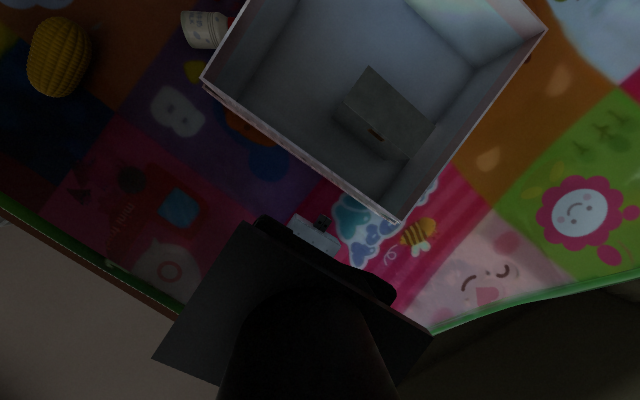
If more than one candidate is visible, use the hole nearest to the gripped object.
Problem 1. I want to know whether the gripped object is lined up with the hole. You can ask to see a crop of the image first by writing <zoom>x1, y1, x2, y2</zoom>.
<zoom>240, 100, 410, 270</zoom>
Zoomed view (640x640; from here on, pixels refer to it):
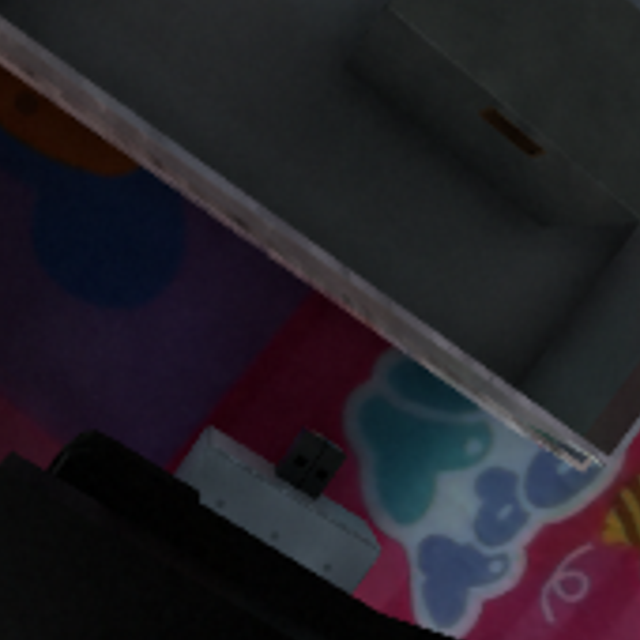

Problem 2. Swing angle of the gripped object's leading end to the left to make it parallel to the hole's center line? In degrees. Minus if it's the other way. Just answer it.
-2

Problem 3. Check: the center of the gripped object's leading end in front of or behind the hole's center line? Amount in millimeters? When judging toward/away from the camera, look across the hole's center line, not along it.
Hard to tell from this view: probably between 13.0 mm in front and 2.0 mm in front. A closer look or another angle would help.

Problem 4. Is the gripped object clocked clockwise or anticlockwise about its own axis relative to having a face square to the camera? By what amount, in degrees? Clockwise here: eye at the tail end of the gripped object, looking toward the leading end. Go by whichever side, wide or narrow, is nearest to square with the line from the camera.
Hard to tell from this view: somewhere between 27° clockwise and 8° anticlockwise. I'd look again from closer, or from another side.

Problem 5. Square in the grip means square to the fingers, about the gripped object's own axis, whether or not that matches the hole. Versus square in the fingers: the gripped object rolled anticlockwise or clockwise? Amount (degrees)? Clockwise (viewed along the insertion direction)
Can't tell exactly from this view: somewhere between 14° clockwise and 21° anticlockwise. A closer look or another angle would help.

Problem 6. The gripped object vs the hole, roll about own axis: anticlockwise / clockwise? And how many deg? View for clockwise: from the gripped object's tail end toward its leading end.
Can't tell exactly from this view: somewhere between 12° clockwise and 23° anticlockwise. A closer look or another angle would help.
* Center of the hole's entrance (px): (511, 132)
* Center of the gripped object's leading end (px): (325, 440)
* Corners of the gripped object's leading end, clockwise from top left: (303, 424), (344, 450), (348, 456), (306, 430)
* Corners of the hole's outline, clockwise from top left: (480, 115), (493, 109), (543, 150), (528, 155)
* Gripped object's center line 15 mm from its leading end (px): (289, 492)
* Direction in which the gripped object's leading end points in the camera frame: [0.56, -0.82, -0.08]
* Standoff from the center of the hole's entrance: 82.8 mm
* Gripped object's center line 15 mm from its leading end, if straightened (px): (288, 491)
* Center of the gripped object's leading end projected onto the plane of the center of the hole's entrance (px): (542, 144)
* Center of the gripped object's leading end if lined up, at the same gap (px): (302, 420)
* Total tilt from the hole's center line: 2°
